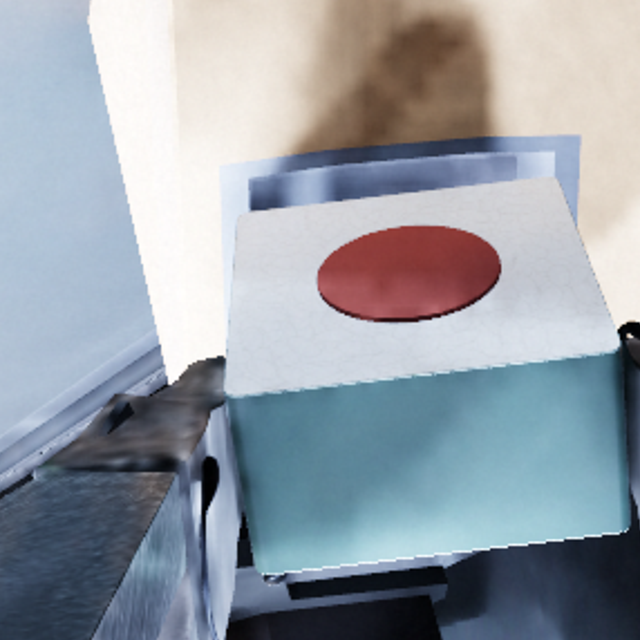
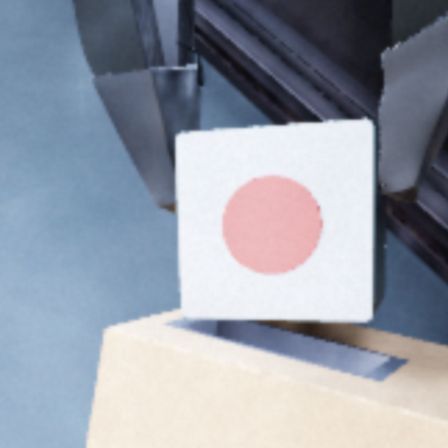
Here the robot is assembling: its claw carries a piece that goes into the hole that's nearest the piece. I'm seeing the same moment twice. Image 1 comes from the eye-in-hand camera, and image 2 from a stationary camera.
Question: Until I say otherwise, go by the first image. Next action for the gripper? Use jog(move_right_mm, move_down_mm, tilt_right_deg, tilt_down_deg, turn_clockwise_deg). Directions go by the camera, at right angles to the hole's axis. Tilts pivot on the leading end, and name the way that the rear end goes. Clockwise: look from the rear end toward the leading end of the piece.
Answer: jog(1.5, -0.3, 11, -5, 7)
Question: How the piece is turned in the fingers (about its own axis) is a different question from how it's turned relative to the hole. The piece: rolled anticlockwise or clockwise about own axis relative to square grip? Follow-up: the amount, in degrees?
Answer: Anticlockwise, 5°
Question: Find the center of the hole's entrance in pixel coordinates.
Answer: (404, 247)
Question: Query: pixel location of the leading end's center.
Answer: (406, 272)
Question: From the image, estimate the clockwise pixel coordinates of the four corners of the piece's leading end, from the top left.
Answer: (236, 213), (557, 174), (567, 329), (262, 366)
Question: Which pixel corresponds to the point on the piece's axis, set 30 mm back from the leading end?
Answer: (426, 430)
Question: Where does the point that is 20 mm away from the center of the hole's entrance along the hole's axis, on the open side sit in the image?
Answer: (453, 322)
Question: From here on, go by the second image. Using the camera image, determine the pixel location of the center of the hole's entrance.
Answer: (285, 342)
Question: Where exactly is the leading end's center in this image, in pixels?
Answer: (283, 309)
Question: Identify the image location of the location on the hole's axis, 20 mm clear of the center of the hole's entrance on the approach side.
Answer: (305, 243)
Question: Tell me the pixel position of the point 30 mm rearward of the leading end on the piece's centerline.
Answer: (280, 156)
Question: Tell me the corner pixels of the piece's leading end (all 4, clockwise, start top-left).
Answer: (181, 318), (209, 299), (385, 301), (373, 322)
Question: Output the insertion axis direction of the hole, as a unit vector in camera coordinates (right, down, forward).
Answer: [-0.14, 0.96, 0.23]
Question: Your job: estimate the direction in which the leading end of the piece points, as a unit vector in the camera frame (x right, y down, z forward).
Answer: [0.07, 0.98, 0.19]
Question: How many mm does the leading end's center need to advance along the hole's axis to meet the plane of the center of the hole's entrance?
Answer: 6 mm
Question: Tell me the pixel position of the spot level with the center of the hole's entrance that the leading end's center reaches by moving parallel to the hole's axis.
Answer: (277, 340)
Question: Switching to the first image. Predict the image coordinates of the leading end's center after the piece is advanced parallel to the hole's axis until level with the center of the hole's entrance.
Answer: (392, 250)
